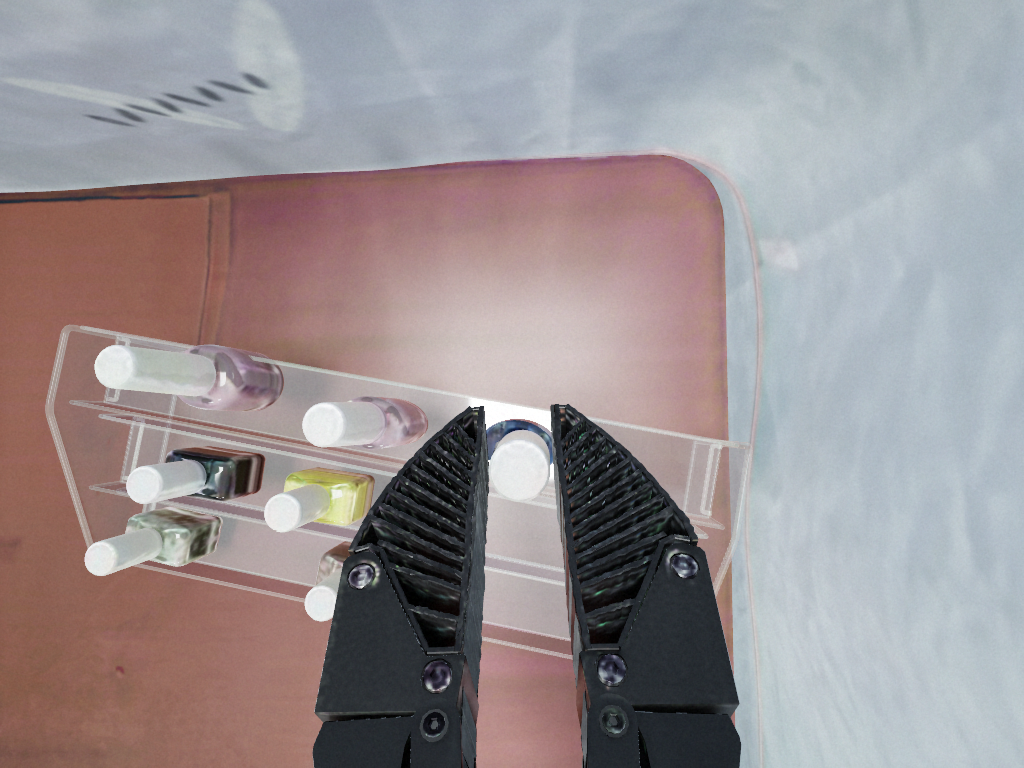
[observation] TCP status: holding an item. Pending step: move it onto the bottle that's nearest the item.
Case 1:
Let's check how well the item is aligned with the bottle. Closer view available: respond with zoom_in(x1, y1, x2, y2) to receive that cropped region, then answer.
zoom_in(470, 410, 570, 510)
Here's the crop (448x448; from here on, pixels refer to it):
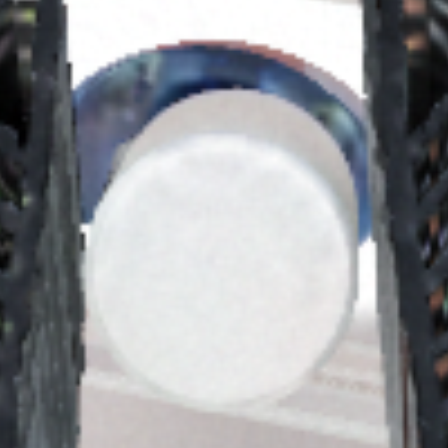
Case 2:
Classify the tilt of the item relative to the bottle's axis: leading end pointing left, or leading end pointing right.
left
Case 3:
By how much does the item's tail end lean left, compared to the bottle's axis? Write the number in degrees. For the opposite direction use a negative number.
-2
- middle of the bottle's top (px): x=185, y=204
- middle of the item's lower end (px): x=235, y=211
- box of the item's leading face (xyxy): [113, 88, 357, 334]
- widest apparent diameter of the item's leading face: 245 px
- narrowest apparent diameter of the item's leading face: 241 px
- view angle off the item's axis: 4 degrees
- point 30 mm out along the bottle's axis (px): x=153, y=241
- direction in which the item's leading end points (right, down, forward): [0.04, 0.06, 1.00]
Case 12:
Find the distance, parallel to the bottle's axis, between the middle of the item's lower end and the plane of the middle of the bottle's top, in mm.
Hard to tell from nearly end-on: probably 0 to 16 mm. A side view would help.
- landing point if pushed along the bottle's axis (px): x=238, y=205
